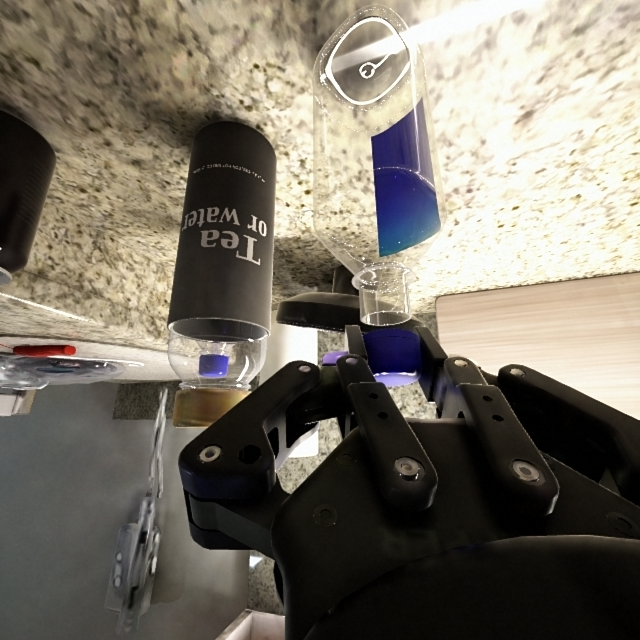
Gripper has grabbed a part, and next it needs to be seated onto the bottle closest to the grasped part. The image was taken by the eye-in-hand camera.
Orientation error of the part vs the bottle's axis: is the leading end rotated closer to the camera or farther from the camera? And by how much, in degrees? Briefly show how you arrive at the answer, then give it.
If it were straight, the part would be seen about 77° from end-on
It's seen about 68° from end-on
Its rear end leans 77 - 68 = 9° closer to the camera, so its leading end points farther from the camera
=> 9° farther
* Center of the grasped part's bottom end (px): (387, 340)
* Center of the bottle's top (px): (385, 318)
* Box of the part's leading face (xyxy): [357, 328, 419, 351]
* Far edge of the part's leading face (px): (388, 351)
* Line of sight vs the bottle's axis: 73°
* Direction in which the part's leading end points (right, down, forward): [0.02, -0.90, 0.44]
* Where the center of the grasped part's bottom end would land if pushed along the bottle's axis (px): (386, 319)
